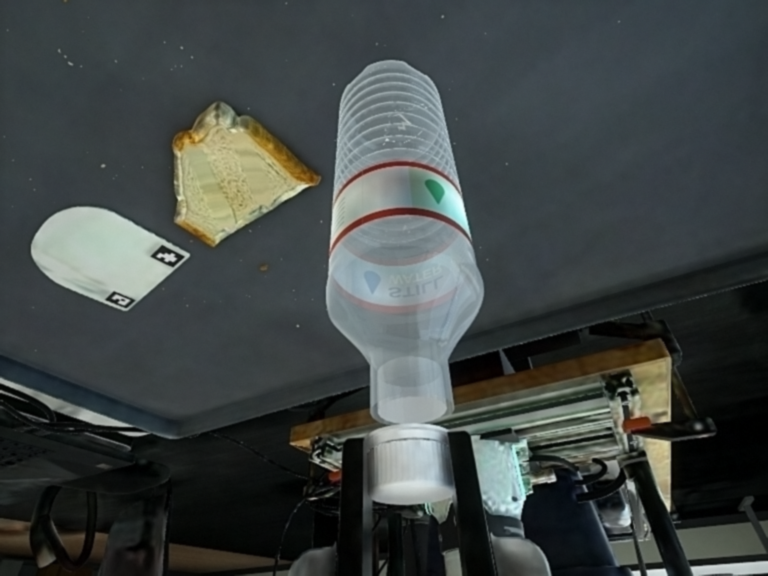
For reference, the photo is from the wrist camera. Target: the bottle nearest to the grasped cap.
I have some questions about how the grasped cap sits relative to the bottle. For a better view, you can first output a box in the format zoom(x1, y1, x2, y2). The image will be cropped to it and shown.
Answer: zoom(320, 370, 470, 520)
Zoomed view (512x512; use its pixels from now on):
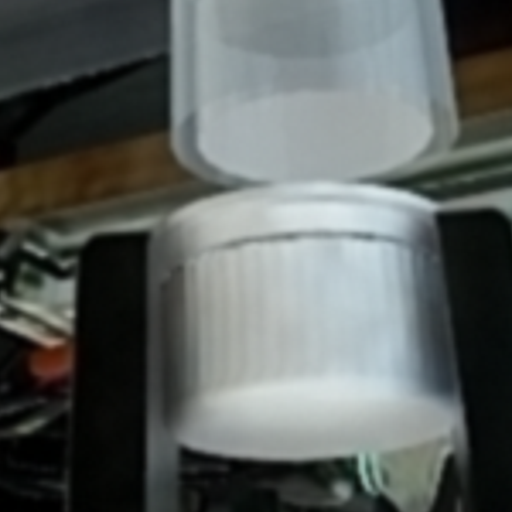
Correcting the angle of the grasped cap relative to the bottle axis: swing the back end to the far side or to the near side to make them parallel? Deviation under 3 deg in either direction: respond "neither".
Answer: neither
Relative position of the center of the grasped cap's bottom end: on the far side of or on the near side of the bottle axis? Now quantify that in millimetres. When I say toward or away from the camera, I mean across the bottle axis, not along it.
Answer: far side, 0.1 mm
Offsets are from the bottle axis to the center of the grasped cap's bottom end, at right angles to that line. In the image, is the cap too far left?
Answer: Yes
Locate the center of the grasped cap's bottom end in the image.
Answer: (301, 231)
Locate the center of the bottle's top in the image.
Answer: (314, 140)
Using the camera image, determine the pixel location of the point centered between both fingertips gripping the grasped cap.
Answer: (303, 261)
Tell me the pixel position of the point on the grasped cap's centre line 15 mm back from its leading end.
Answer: (313, 411)
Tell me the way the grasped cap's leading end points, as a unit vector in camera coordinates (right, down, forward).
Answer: [-0.03, -0.79, 0.61]
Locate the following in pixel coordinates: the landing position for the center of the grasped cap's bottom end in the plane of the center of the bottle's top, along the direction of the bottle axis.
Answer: (295, 142)
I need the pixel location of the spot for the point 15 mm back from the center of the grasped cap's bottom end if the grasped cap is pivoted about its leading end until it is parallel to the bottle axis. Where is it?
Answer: (312, 410)
